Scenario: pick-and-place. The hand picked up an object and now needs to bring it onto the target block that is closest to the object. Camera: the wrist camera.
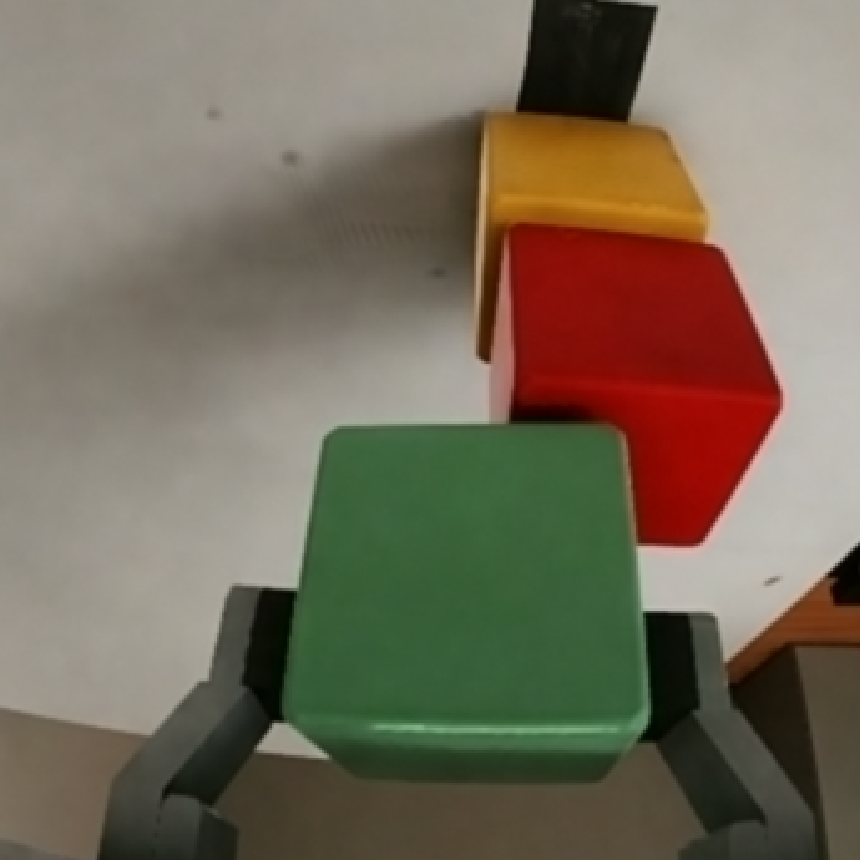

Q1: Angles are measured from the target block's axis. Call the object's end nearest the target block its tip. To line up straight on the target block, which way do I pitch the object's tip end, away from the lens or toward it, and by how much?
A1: Away from the lens, 4°
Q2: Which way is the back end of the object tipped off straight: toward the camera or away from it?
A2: The back end is tipped away from the camera.
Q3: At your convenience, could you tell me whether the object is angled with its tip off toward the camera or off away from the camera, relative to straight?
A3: Toward
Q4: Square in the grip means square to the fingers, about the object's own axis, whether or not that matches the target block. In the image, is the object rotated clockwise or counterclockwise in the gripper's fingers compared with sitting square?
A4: counterclockwise
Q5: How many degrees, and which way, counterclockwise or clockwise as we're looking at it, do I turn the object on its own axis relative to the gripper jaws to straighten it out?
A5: 7 degrees clockwise
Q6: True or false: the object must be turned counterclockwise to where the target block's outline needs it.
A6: False
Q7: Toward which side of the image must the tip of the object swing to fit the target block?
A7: Left
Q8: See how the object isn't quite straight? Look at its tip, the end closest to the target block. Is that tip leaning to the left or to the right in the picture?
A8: Right
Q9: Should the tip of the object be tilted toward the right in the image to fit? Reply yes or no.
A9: no
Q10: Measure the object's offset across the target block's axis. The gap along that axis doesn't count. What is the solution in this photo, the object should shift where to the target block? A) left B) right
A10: B
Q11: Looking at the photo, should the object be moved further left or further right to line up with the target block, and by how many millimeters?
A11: Further right, 27 mm
